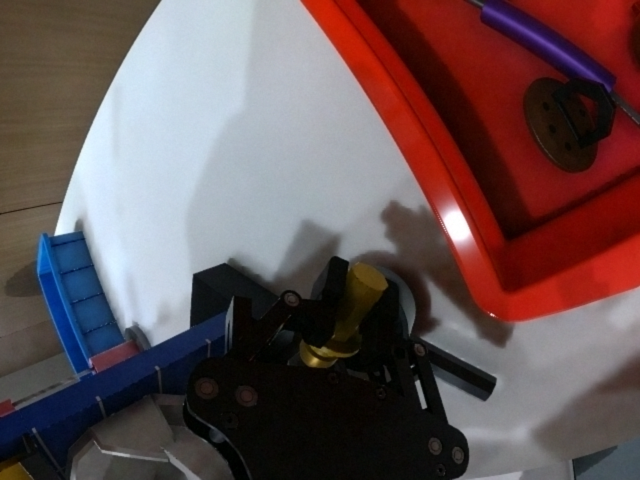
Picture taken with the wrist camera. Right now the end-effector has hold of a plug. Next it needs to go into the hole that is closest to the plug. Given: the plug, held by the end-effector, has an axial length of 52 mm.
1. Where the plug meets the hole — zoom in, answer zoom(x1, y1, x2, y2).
zoom(250, 240, 450, 440)
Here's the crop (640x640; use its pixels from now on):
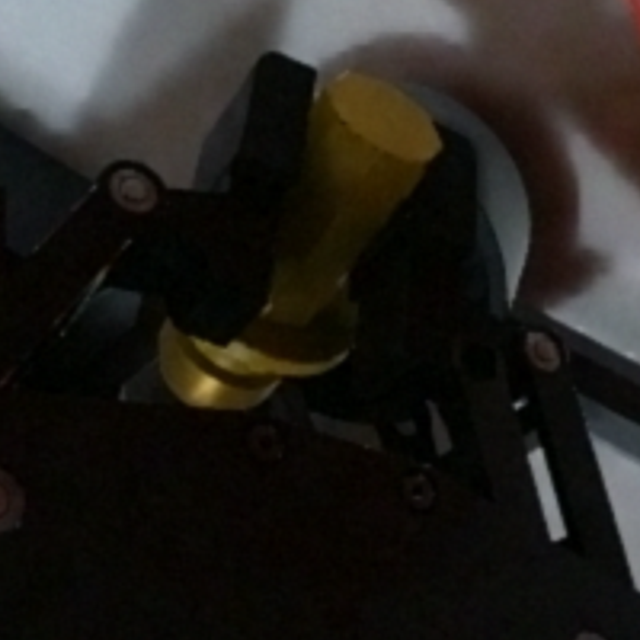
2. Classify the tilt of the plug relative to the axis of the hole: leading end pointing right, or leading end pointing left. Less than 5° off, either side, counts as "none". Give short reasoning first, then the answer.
Leading end at (205, 373)
50 mm back along its center line: (377, 127)
If it were straight, that would be at (305, 79)
The difference has a component of 82.7 px right
At about 8.27 px/mm, that's 82.7 / 8.27 = 10.0 mm
Its tail end leans asin(10.0 / 50) = 12° that way, so its leading end points left
Answer: Left
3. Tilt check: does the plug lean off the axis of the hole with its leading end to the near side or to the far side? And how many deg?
5° to the far side
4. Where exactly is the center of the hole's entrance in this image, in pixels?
(223, 414)
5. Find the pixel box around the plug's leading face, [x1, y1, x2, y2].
[155, 331, 255, 418]
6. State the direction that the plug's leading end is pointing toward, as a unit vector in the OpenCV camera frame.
[-0.42, 0.78, 0.46]
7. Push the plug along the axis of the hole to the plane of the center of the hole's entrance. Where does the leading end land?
(193, 409)
